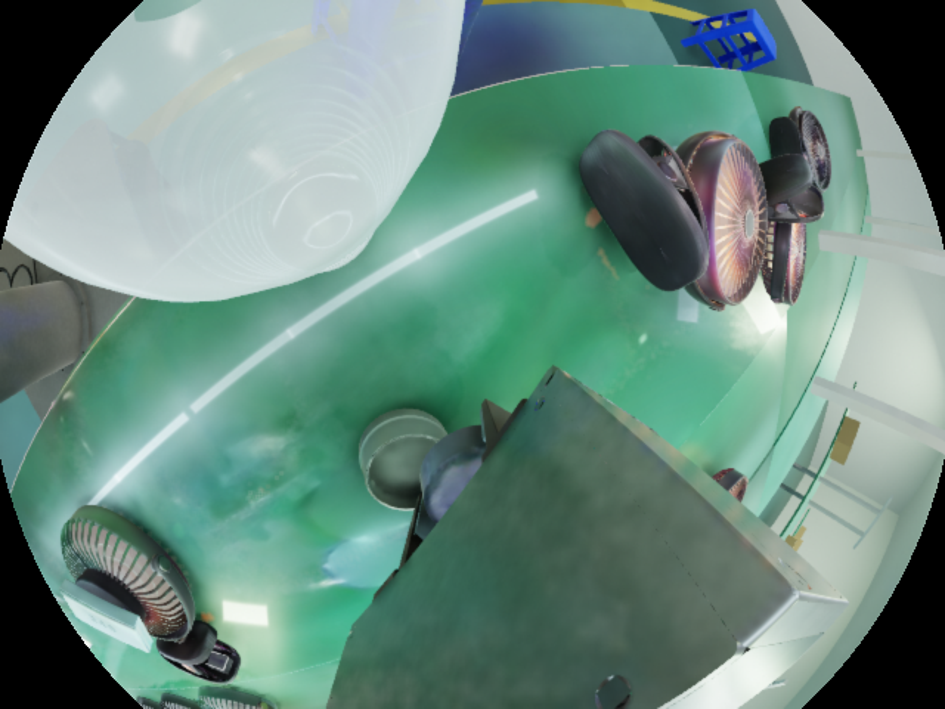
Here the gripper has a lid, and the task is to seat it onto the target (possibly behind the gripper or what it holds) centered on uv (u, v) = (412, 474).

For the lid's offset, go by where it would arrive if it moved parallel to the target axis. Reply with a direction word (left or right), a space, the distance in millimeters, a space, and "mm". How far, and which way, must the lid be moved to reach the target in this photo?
left 33.9 mm
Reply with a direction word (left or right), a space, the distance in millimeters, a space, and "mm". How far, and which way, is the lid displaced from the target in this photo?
right 33.9 mm
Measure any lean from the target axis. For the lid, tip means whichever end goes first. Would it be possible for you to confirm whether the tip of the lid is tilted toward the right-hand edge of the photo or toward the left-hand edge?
It is tilted toward the right-hand edge.
